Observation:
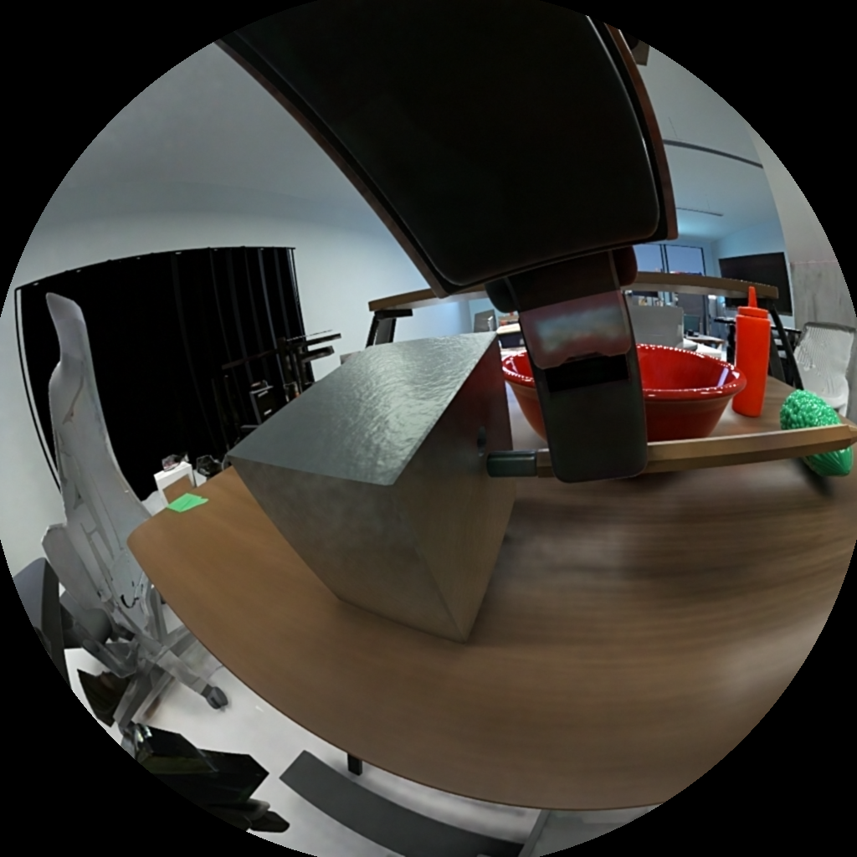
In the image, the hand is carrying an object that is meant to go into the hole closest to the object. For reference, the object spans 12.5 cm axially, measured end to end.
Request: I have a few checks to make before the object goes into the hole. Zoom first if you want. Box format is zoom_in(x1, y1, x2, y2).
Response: zoom_in(460, 400, 580, 520)
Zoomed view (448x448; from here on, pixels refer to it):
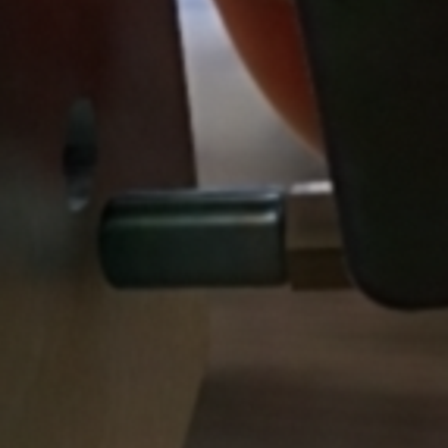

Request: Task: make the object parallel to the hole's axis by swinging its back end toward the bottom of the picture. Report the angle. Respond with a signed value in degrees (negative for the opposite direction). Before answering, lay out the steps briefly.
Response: Leading end at (109, 242)
10 mm back along its center line: (249, 238)
If it were straight, that would be at (250, 251)
The difference has a component of 13.4 px toward the top of the picture
At about 14.98 px/mm, that's 13.4 / 14.98 = 0.9 mm
Its back end leans asin(0.9 / 10) = 5° that way, so its leading end points toward the bottom of the picture
So: +5

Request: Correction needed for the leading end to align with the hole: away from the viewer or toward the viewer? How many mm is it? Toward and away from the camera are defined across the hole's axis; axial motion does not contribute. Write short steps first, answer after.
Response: Leading end at (109, 242), hole at (81, 153)
Gap along the axis ≈ 1.3 mm
Pushed straight in, it lands at (91, 241)
Its miss has a component of 15.9 px away from the viewer
Scale that way ≈ 4.2 px/mm
Offset = 15.9 / 4.2 = 3.8 mm
So: Toward, 3.8 mm

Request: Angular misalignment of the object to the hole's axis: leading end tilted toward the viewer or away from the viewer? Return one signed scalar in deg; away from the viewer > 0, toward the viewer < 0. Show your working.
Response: If it were straight, the object would be seen about 75° from end-on
It's seen about 72° from end-on
Its back end leans 75 - 72 = 3° toward the viewer, so its leading end points away from the viewer
So: +3

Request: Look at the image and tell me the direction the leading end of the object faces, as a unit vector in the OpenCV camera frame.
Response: [-0.87, 0.07, 0.49]

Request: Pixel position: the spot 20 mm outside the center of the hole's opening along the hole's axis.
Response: (382, 166)
